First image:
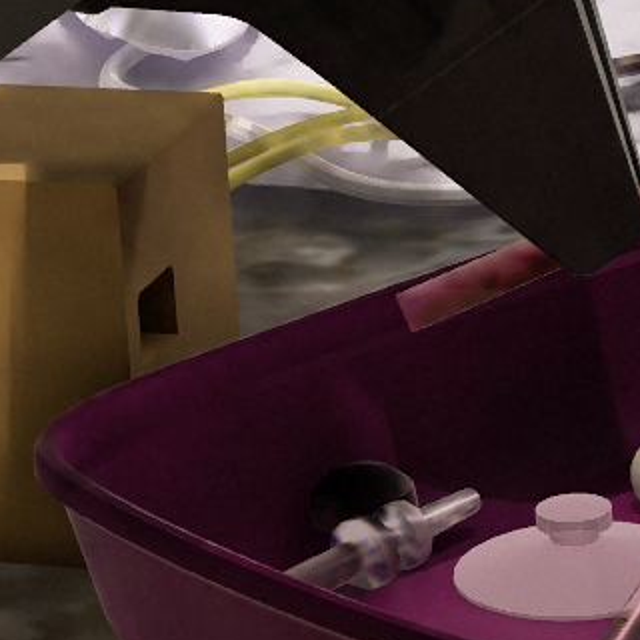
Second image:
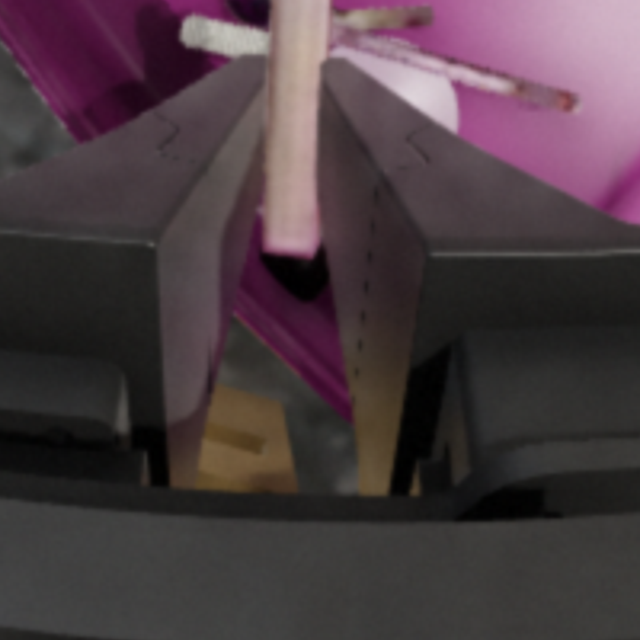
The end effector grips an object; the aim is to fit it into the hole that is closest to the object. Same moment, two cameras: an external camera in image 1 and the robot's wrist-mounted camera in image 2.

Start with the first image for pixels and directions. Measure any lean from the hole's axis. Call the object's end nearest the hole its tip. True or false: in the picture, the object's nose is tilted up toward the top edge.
False
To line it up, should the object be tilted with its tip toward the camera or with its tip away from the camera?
Tilt it 8° with its tip away from the camera.
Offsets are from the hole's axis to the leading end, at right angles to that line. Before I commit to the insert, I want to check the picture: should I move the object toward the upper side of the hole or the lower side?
Move it toward the lower side in the picture.
